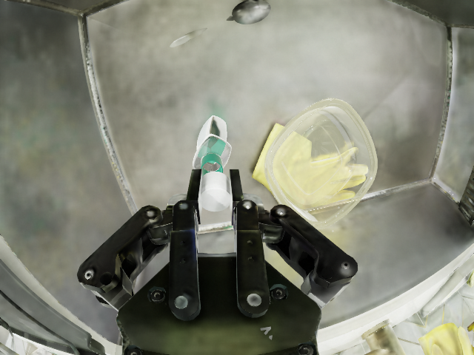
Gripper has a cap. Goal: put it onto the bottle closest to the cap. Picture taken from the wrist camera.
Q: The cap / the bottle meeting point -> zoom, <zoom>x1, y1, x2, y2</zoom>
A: <zoom>180, 130, 280, 230</zoom>
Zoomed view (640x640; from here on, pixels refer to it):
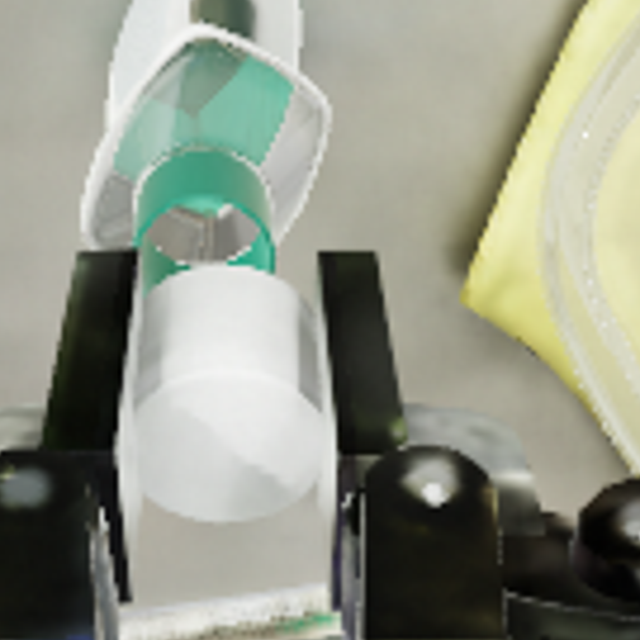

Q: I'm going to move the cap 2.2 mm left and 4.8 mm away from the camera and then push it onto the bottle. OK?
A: No. Swing the cap's tail end 8° towards the camera, pivoting on its leading end. Then make that move, and guide it straight on.
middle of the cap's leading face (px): x=222, y=343
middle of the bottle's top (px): x=203, y=261
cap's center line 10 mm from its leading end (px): x=224, y=399
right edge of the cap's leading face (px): x=320, y=341
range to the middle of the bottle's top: 19.0 cm
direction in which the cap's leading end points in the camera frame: [-0.10, -0.60, 0.79]
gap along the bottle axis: 31.1 mm
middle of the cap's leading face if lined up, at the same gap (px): x=205, y=378
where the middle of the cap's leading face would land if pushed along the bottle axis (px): x=218, y=229
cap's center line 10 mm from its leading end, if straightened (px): x=224, y=388
